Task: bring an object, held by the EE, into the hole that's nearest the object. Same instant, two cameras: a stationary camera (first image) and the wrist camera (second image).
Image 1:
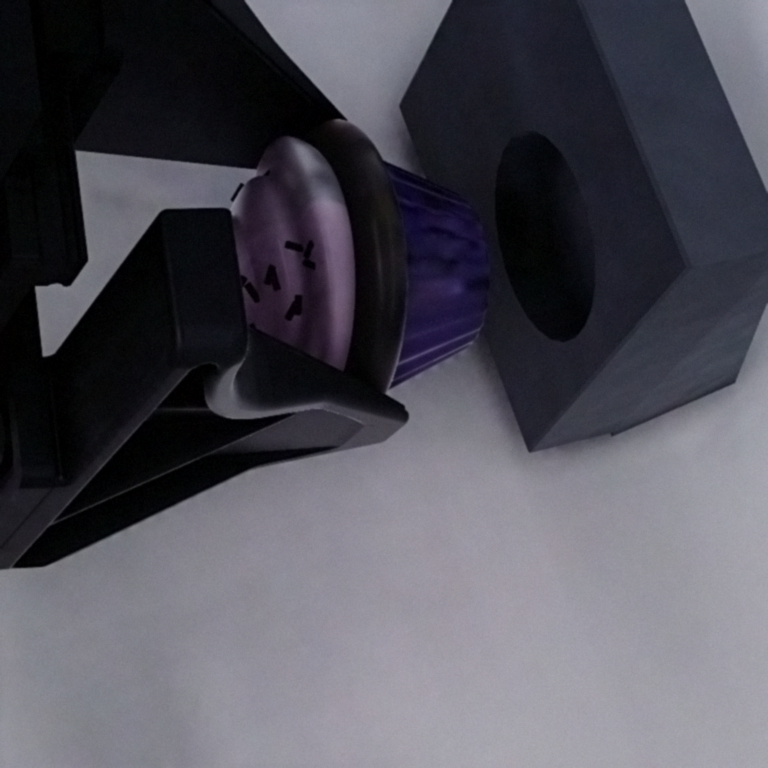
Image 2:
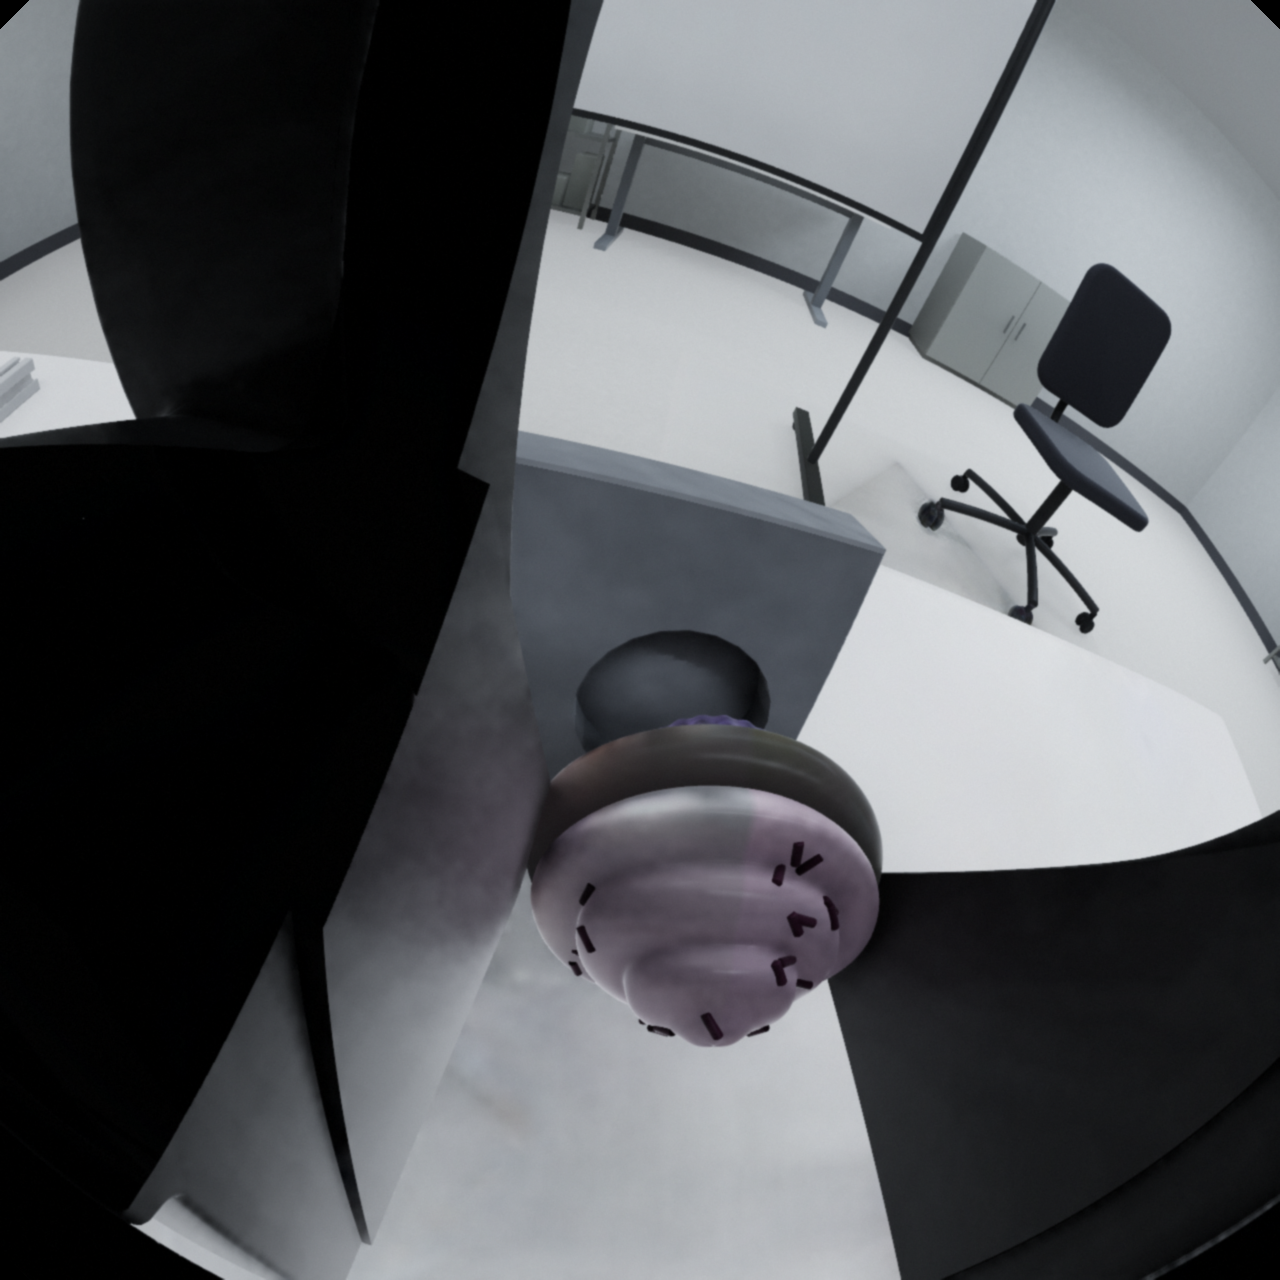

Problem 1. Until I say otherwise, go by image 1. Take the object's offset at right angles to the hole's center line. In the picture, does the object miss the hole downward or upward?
It misses downward in the picture.
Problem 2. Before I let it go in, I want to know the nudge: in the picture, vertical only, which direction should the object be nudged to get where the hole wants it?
Up
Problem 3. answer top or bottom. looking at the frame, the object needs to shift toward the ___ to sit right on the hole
top
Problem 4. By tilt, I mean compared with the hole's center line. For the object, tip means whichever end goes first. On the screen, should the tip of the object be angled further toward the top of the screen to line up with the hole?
Yes
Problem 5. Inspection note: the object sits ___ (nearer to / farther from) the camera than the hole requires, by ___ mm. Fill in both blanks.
Nearer to, 3 mm
